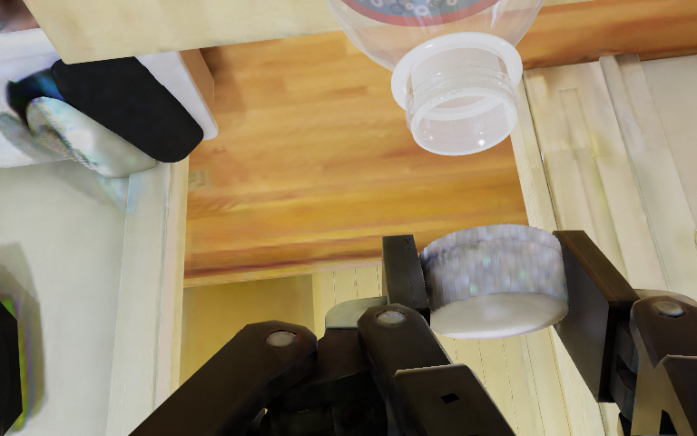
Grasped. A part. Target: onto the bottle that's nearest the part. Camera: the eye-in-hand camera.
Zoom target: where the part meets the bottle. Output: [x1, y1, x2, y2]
[300, 0, 660, 360]
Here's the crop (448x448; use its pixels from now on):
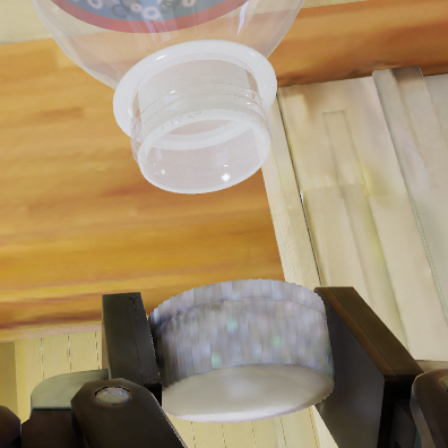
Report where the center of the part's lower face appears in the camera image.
(234, 316)
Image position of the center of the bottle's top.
(204, 157)
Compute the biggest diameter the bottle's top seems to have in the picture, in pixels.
134 px
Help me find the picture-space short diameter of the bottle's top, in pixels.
76 px
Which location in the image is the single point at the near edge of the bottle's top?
(197, 116)
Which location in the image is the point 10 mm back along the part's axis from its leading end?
(241, 370)
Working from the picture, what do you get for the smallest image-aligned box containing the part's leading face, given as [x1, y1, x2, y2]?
[146, 277, 323, 350]
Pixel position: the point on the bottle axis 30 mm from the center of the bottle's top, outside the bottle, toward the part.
(228, 296)
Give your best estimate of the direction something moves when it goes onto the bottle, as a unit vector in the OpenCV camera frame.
[-0.06, -0.87, 0.49]
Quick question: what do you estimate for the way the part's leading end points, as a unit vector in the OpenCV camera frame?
[-0.04, -0.89, 0.46]
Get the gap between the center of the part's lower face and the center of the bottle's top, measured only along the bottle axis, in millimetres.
33.2 mm
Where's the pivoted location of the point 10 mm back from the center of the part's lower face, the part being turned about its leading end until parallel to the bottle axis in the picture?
(243, 369)
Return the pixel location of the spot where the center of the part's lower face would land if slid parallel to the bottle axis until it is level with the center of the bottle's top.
(207, 161)
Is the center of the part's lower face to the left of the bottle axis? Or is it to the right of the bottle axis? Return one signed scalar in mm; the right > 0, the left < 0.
0.4
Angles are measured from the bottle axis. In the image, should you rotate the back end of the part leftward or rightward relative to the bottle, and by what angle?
Rightward, 2°
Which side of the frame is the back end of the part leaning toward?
Left
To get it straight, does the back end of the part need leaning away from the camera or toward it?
Toward the camera
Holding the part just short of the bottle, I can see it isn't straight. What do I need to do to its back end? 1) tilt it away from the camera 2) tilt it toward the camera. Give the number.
2
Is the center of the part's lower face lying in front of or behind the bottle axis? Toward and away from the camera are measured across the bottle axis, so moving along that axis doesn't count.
behind
